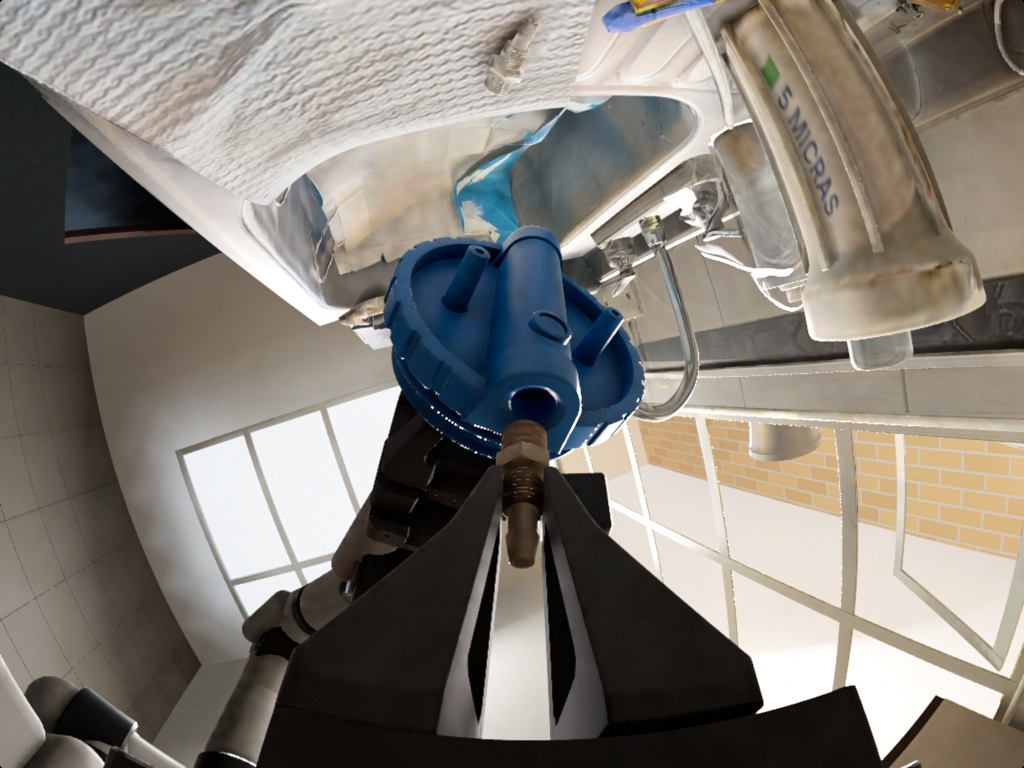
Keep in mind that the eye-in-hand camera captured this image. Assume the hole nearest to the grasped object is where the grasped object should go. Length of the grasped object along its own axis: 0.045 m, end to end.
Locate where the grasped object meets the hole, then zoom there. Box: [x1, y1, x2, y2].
[360, 350, 620, 610]
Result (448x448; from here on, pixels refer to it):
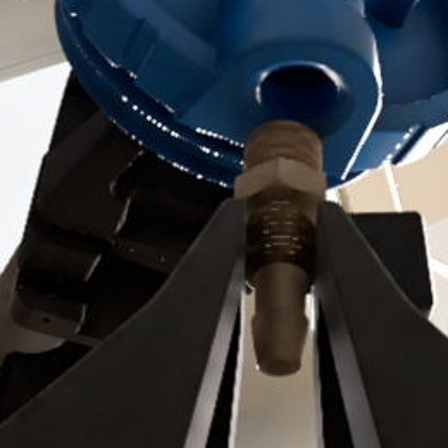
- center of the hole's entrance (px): (297, 103)
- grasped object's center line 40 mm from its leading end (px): (279, 339)
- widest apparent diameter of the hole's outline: 103 px
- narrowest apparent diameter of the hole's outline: 73 px
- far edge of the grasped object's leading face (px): (282, 174)
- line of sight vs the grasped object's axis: 42°
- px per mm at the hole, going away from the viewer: 4.2
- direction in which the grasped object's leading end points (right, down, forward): [0.03, -0.57, 0.82]
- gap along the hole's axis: 2 mm
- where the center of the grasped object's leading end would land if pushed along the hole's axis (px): (282, 139)
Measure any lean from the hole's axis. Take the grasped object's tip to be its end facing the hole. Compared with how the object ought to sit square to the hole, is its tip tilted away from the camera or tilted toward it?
Away from the camera
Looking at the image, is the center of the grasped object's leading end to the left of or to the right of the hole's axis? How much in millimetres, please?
left, 2 mm
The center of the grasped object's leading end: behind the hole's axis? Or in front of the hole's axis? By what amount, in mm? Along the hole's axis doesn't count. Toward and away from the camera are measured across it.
behind, 9 mm
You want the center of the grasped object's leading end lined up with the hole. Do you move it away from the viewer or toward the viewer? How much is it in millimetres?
toward, 9 mm
